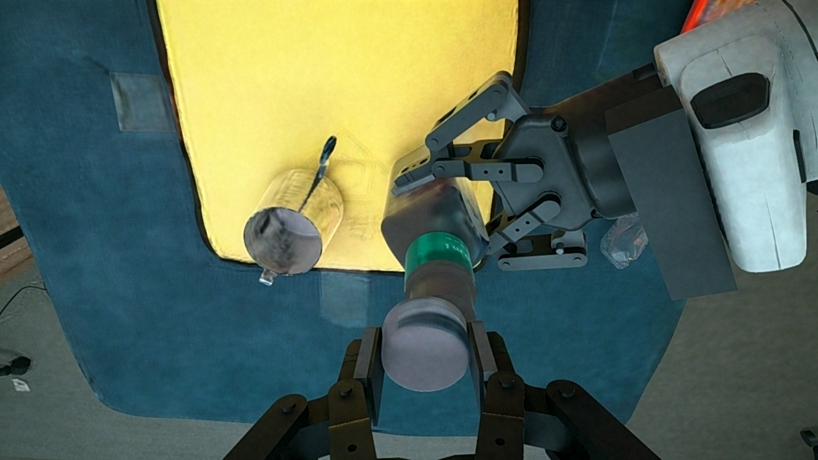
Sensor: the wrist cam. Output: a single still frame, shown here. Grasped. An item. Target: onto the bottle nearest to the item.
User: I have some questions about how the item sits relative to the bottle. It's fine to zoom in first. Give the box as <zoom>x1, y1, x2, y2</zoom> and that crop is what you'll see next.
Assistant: <zoom>330, 250, 490, 410</zoom>
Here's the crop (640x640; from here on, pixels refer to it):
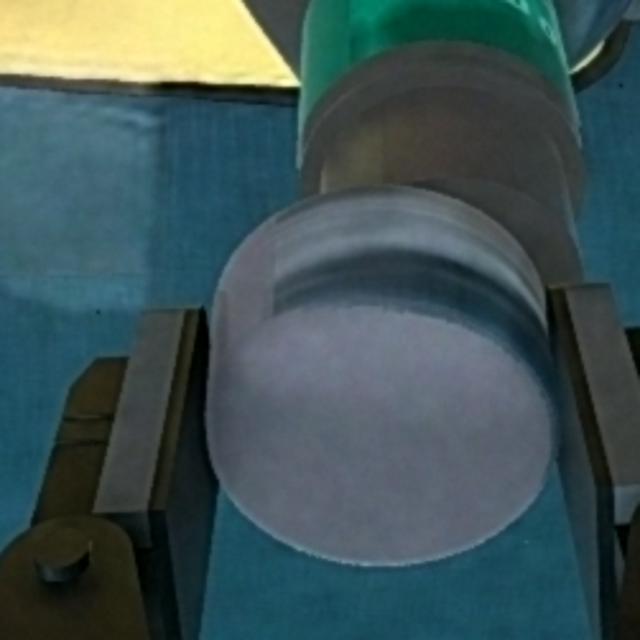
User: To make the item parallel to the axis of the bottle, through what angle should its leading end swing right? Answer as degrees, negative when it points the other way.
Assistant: +1
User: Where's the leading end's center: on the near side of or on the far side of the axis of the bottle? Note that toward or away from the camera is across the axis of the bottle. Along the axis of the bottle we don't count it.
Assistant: Far side
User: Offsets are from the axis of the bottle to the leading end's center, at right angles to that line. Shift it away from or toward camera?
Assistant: Toward
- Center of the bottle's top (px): x=451, y=286
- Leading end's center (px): x=378, y=319
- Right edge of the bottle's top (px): x=585, y=282
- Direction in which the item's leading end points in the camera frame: [0.01, -0.45, 0.89]
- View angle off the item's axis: 40 degrees
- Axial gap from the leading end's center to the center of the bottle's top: 3.3 mm
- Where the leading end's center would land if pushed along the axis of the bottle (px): x=378, y=300
